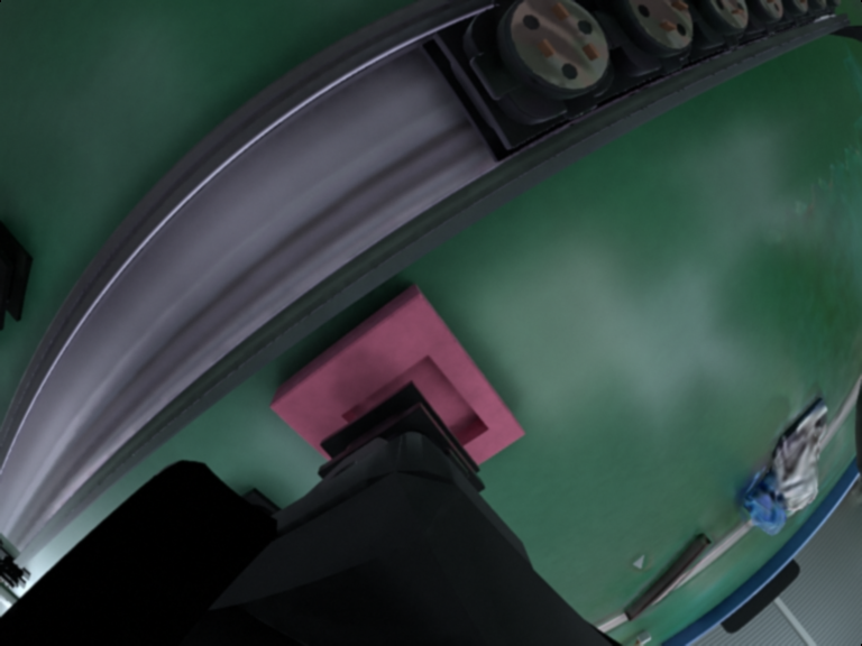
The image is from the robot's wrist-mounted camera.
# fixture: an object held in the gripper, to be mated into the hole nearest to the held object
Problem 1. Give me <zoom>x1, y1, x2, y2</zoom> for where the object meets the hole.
<zoom>240, 310, 530, 600</zoom>
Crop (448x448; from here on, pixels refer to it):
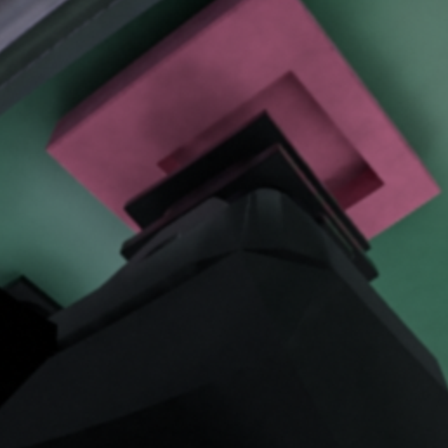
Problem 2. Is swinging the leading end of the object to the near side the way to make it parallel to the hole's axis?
yes
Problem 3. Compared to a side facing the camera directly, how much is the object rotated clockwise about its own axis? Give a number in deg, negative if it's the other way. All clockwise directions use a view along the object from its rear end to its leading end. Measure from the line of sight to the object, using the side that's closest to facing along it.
-34.0
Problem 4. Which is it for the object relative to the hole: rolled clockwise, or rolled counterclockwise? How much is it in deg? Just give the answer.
clockwise, 2.0°
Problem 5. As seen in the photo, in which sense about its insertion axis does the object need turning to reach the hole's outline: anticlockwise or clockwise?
anticlockwise
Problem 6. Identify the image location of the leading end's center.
(249, 225)
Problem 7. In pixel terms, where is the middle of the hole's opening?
(275, 176)
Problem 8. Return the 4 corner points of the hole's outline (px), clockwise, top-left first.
(155, 163), (290, 69), (385, 184), (262, 262)
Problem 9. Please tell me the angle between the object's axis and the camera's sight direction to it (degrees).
29.1°
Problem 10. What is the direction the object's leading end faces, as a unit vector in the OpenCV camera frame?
[-0.10, -0.15, 0.98]
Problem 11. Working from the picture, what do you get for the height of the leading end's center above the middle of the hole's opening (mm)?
17.4 mm
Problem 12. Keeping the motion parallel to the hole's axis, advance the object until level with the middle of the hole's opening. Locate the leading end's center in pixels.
(243, 183)
